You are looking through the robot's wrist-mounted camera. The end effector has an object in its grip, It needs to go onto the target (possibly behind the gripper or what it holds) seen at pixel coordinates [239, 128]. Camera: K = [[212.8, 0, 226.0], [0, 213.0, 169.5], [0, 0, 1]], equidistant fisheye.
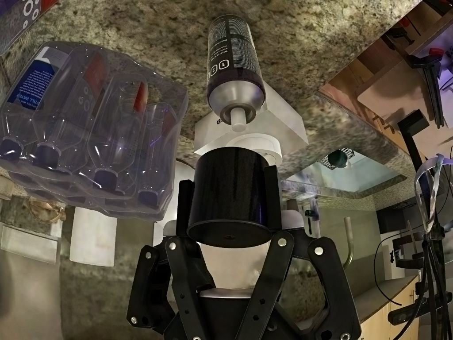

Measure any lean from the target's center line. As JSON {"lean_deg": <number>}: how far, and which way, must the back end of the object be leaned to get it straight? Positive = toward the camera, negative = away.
{"lean_deg": -11.9}
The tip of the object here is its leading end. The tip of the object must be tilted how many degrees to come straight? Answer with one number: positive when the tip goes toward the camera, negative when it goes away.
+11.9°
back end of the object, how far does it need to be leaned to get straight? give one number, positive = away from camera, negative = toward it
+11.9°
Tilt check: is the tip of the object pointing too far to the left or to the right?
right
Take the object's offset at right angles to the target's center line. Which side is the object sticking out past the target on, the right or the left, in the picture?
left
